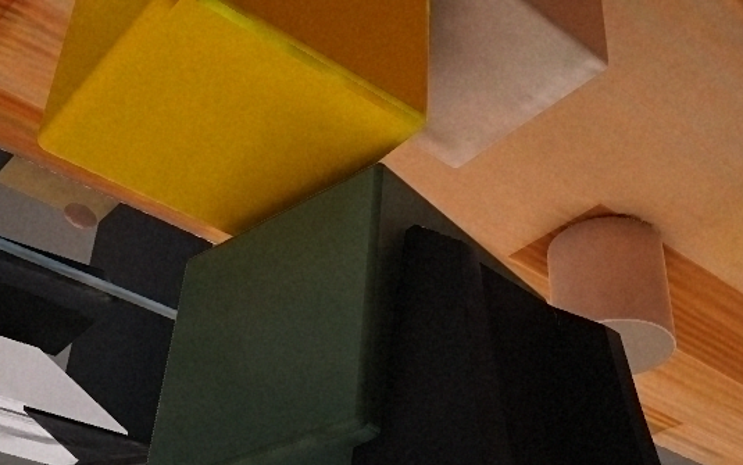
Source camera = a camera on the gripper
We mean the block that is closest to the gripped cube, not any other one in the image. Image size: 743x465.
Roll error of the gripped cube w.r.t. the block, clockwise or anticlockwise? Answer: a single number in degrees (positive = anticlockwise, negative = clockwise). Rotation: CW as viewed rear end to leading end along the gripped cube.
-10
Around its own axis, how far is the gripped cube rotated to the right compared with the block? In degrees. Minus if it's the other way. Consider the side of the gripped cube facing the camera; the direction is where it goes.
10
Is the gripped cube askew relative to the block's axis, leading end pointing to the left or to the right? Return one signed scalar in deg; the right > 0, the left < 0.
2
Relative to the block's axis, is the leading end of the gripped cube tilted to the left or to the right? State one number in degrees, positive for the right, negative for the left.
2
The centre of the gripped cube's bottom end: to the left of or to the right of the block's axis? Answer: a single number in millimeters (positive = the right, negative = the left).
-8.7
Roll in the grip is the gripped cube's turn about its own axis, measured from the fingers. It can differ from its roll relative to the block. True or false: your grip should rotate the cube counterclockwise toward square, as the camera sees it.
True
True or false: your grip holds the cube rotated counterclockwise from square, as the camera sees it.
False
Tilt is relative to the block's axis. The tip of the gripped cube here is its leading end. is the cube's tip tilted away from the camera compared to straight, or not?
yes
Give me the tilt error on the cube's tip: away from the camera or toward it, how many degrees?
Away from the camera, 2°
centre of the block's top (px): (446, 70)
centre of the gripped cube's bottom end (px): (369, 278)
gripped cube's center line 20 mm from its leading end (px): (357, 439)
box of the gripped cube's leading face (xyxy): [185, 156, 549, 369]
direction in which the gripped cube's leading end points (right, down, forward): [0.05, -0.82, 0.57]
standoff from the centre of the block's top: 32.8 mm
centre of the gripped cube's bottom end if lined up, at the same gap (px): (447, 281)
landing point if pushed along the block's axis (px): (379, 66)
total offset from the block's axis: 8.8 mm
